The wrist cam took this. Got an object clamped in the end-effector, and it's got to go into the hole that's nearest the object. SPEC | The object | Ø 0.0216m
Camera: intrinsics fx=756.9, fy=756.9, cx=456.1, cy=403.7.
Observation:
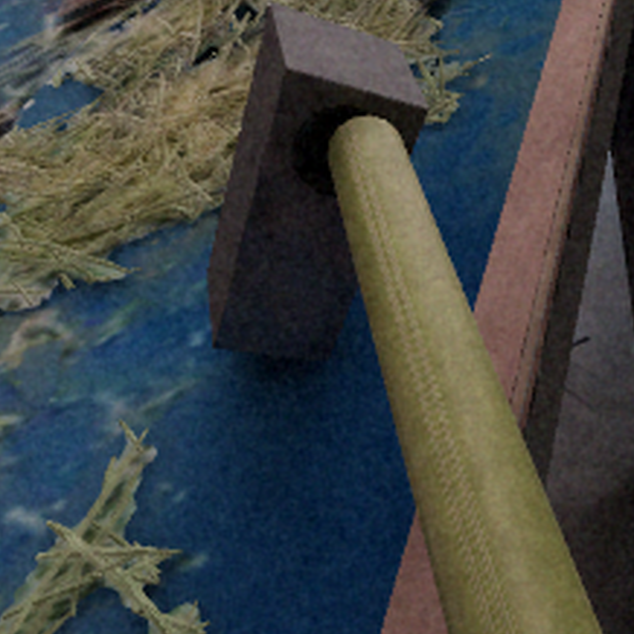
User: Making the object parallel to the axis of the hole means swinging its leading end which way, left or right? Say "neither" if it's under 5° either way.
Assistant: neither
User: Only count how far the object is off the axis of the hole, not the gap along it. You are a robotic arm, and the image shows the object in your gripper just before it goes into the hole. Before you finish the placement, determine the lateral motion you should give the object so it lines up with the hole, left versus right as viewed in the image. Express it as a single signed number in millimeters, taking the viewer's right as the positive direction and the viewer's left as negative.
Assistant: -6.4 mm
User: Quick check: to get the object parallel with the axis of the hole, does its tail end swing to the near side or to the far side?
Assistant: Far side
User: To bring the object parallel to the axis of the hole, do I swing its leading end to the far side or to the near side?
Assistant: Near side
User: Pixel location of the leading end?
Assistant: (365, 153)
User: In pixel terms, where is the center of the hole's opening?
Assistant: (342, 153)
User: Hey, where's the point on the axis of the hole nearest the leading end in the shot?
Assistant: (344, 160)
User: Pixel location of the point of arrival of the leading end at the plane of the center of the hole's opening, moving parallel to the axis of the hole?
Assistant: (363, 145)
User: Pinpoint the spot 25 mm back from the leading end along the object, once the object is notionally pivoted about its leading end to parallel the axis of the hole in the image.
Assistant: (383, 203)
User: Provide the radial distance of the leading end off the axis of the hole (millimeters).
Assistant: 6.4
